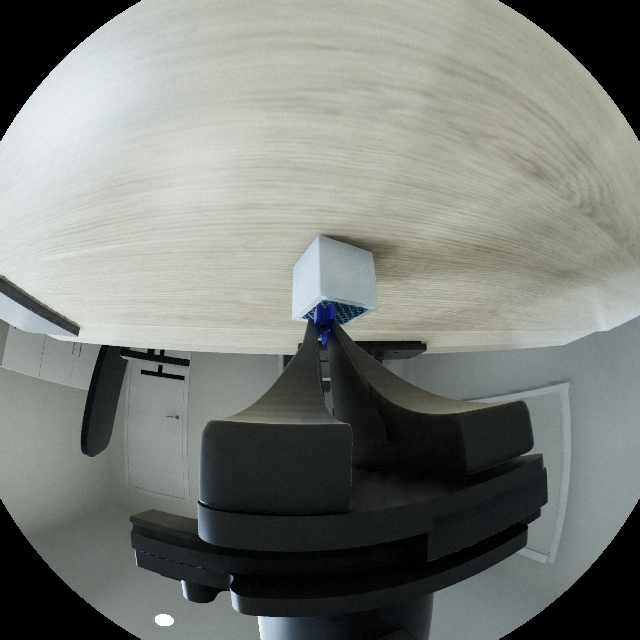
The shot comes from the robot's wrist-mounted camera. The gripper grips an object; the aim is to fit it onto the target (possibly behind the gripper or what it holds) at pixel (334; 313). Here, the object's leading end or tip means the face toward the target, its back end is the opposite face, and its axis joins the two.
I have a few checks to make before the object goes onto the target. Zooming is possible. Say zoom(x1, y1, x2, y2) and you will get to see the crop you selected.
zoom(210, 200, 420, 410)
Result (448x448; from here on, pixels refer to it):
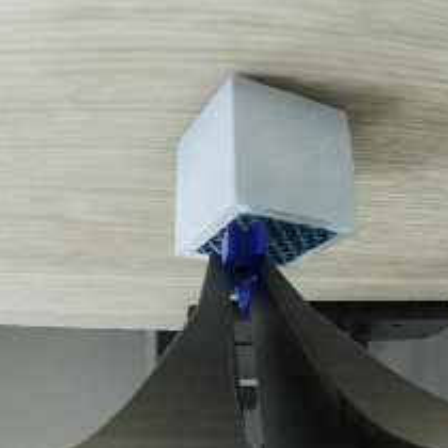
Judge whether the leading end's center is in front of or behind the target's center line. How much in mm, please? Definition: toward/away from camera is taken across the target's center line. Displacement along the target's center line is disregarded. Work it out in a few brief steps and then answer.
Leading end at (235, 257), target at (264, 242)
Gap along the axis ≈ 4.3 mm
Pushed straight on, it lands at (235, 242)
Its miss has a component of 1.1 px toward the viewer
Scale that way ≈ 1.33 px/mm
Offset = 1.1 / 1.33 = 0.8 mm
Answer: in front, 0.8 mm
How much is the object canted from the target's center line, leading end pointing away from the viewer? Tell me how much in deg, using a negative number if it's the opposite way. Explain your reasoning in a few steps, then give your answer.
If it were straight, the object would be seen about 70° from end-on
It's seen about 68° from end-on
Its back end leans 70 - 68 = 2° toward the viewer, so its leading end points away from the viewer
Answer: 2
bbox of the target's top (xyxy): [172, 201, 364, 272]
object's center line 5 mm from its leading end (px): (235, 274)
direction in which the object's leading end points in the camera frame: [-0.01, -0.93, 0.38]
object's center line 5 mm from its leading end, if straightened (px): (235, 274)
